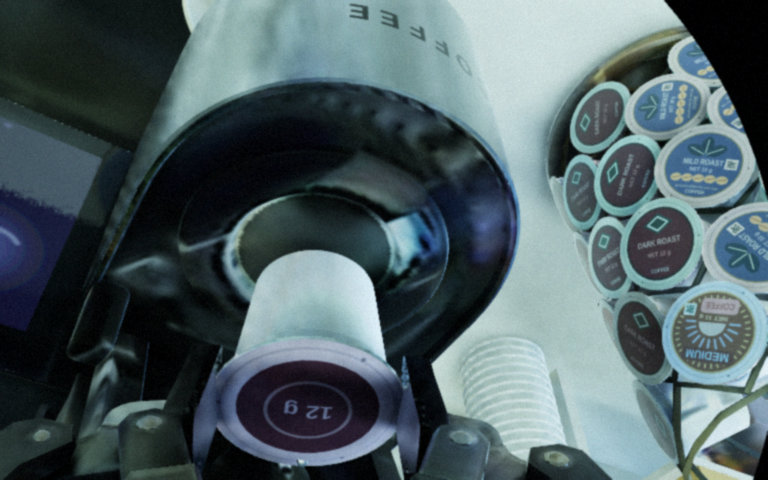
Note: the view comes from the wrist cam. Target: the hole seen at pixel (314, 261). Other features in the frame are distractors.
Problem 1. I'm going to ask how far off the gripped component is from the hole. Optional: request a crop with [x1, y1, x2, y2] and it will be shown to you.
[170, 140, 510, 480]
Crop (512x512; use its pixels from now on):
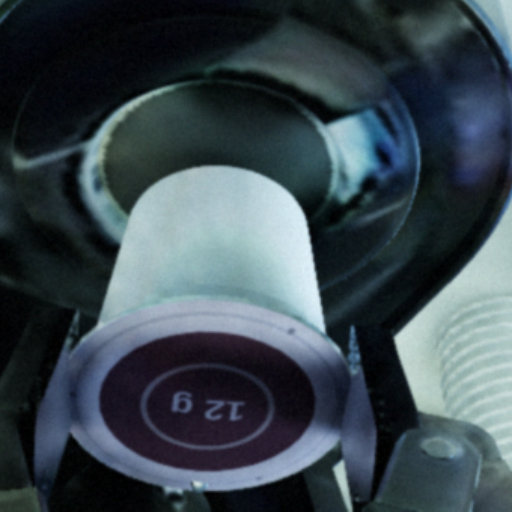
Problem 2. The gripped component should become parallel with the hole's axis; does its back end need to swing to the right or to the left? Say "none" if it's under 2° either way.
none
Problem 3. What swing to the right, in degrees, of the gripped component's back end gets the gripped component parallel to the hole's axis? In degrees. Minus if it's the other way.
0
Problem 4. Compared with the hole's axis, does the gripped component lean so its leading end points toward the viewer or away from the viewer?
Away
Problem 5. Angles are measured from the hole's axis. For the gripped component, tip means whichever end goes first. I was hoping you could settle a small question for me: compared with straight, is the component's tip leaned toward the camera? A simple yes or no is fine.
No
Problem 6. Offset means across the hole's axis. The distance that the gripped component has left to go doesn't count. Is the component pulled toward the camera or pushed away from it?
pushed
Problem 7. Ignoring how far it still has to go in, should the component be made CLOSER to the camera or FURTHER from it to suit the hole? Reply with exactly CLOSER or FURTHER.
CLOSER
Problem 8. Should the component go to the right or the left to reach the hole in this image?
The left
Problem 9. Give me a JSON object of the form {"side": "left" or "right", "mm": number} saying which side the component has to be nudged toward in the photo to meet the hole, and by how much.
{"side": "left", "mm": 0.7}
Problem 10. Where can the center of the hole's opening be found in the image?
[217, 183]
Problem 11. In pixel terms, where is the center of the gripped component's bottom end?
[218, 233]
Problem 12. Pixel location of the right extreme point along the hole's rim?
[346, 189]
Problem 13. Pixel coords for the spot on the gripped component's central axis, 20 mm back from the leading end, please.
[214, 303]
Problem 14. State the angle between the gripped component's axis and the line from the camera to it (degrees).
42
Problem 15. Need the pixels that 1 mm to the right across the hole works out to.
4.8
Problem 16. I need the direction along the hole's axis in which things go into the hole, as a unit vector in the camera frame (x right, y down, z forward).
[-0.04, -0.67, 0.74]
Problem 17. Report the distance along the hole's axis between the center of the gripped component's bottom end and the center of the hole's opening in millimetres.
10.2 mm
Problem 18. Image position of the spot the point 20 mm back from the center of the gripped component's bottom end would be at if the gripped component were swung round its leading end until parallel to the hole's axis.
[214, 309]
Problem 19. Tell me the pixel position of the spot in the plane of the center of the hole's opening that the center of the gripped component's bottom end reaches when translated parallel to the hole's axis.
[220, 198]
